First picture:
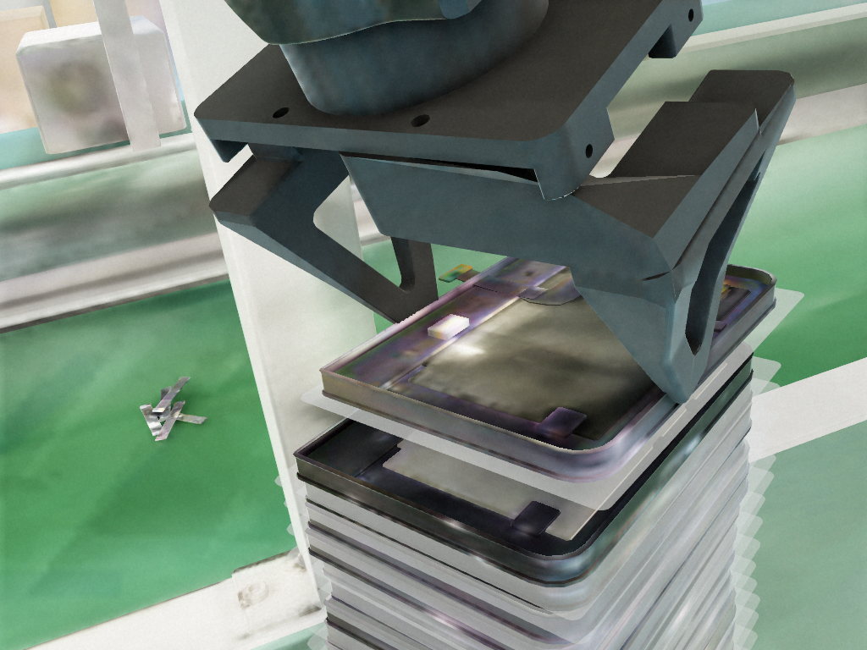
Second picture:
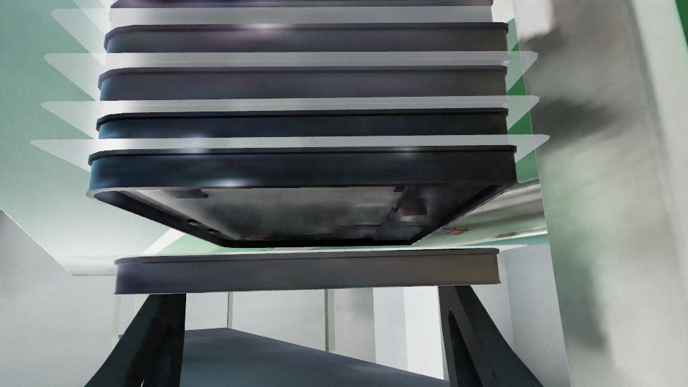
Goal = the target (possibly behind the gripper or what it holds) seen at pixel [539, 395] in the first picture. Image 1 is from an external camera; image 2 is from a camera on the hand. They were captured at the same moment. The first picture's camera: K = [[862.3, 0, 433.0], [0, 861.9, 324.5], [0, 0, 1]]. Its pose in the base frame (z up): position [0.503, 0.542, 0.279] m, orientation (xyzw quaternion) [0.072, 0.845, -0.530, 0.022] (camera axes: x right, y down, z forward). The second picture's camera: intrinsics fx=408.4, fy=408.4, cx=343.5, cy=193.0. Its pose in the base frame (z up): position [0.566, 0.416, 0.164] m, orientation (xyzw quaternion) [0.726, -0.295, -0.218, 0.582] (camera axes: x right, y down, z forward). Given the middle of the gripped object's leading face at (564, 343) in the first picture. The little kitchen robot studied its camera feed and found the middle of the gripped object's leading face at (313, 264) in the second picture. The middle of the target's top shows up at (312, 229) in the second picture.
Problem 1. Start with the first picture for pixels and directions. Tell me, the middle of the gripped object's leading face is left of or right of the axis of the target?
Right
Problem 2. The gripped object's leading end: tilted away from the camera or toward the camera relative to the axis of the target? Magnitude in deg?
1 degree toward
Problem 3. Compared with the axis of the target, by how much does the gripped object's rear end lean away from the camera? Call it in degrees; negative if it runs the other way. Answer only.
1
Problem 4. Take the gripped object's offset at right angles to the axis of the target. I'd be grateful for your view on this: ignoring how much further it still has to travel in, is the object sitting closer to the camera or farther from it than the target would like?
farther
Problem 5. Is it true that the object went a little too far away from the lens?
Yes
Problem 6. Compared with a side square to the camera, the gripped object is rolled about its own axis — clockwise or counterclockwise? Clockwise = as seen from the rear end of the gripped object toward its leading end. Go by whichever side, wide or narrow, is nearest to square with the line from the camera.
Clockwise
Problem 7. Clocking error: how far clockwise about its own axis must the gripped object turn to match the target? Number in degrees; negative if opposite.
-1
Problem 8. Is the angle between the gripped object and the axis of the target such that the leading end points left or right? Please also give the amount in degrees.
0 degrees
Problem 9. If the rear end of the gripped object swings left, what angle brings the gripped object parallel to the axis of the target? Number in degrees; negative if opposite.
0
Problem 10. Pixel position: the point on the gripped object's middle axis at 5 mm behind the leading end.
(563, 328)
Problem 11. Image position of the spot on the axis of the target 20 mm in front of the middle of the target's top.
(535, 336)
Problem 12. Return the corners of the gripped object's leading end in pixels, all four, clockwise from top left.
(296, 398), (541, 248), (806, 293), (605, 513)
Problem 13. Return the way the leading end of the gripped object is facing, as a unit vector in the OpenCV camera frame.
[0.11, 0.90, 0.43]
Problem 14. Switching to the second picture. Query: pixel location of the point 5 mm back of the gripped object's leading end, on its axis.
(313, 278)
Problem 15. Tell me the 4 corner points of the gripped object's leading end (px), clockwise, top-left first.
(59, 256), (533, 243), (413, 267), (221, 273)
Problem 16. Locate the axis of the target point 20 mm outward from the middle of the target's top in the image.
(313, 290)
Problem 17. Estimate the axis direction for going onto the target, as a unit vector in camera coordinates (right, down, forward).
[-0.03, -0.97, 0.23]
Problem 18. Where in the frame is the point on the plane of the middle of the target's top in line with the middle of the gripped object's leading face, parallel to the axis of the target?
(313, 235)
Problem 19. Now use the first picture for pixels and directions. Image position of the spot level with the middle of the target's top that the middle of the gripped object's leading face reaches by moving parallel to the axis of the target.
(565, 373)
